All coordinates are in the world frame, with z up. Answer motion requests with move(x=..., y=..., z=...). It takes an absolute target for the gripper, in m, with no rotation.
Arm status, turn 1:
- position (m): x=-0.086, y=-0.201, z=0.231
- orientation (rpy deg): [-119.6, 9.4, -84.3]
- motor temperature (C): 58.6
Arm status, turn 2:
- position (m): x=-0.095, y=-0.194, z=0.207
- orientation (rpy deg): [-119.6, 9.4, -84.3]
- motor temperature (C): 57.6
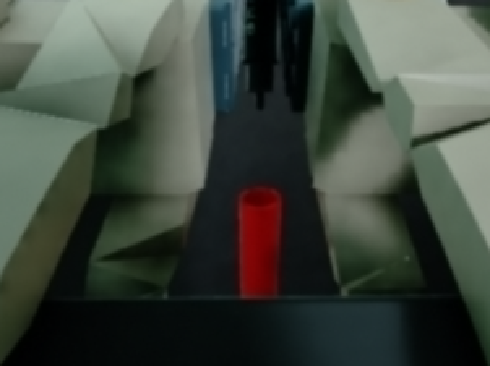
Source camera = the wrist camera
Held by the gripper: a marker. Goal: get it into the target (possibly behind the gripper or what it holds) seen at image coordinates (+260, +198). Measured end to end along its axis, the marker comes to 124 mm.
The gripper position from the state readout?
x=-0.095, y=-0.194, z=0.207

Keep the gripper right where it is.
move(x=-0.095, y=-0.194, z=0.207)

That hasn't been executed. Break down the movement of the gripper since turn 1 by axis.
x=-0.009, y=0.007, z=-0.024
